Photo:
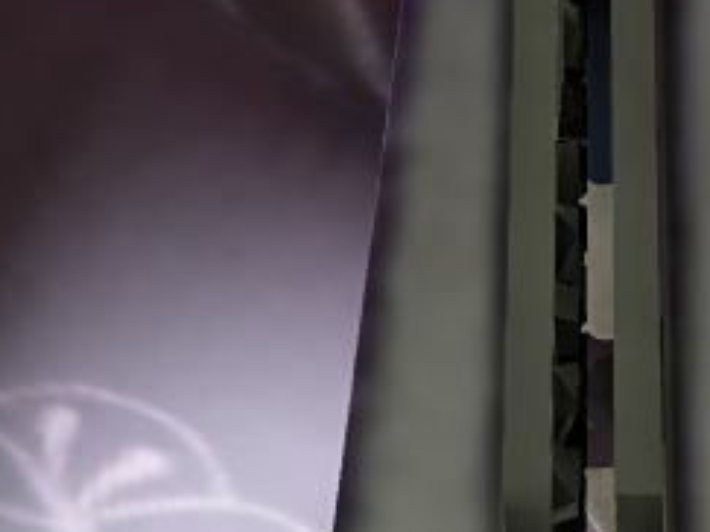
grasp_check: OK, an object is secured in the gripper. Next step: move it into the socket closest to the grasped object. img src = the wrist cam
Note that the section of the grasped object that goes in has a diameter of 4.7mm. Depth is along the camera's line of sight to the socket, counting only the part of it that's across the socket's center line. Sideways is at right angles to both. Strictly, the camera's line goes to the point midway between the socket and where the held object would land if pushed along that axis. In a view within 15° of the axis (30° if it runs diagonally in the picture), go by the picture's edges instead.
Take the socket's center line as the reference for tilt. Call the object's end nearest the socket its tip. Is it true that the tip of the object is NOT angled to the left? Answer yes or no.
no
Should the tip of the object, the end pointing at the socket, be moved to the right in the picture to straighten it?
Yes
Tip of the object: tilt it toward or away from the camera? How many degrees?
Toward, 10°
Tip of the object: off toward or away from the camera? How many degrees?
Away, 10°
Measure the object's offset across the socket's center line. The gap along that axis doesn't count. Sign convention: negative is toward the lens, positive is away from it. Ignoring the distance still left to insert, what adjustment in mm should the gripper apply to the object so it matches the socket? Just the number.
-3.3
